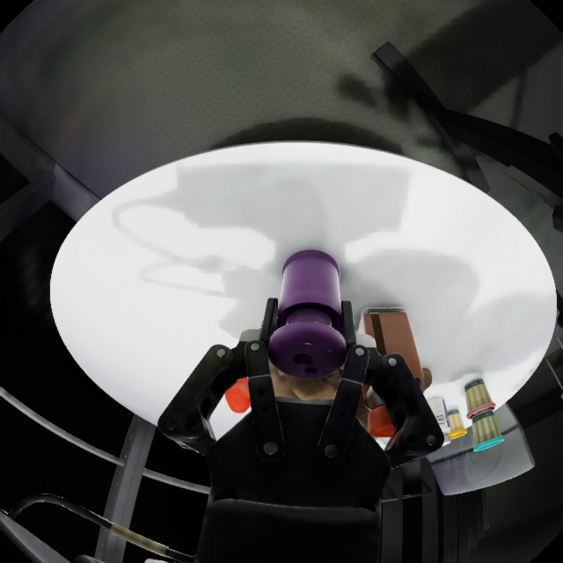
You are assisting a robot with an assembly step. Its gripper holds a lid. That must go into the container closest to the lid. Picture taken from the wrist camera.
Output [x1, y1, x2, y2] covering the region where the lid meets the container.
[240, 250, 370, 380]
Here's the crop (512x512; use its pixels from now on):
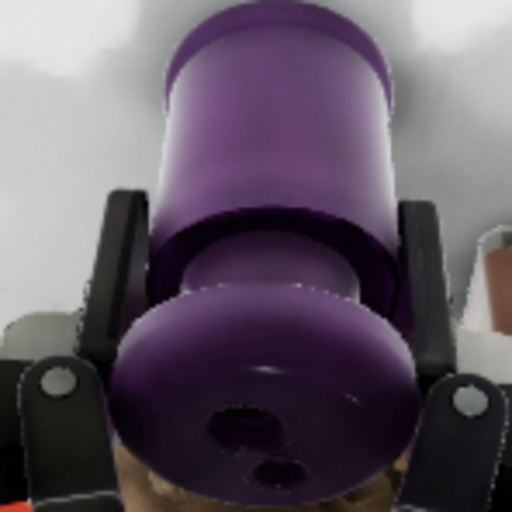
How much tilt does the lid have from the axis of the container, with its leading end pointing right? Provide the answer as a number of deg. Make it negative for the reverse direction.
1
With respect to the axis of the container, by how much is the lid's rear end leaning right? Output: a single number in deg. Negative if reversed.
-1
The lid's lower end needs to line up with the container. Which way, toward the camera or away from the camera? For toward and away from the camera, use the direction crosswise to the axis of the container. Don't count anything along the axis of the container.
Away
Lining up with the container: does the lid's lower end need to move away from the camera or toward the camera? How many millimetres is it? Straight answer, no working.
Away, 1.9 mm
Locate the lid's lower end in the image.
[270, 293]
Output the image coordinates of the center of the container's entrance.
[273, 295]
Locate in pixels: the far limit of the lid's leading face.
[268, 348]
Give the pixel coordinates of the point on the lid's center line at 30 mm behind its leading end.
[260, 448]
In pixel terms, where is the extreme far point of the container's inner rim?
[271, 365]
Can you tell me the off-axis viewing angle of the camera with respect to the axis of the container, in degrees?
51°
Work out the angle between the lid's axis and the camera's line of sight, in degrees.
49°
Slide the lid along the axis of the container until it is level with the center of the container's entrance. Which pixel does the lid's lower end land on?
[270, 288]
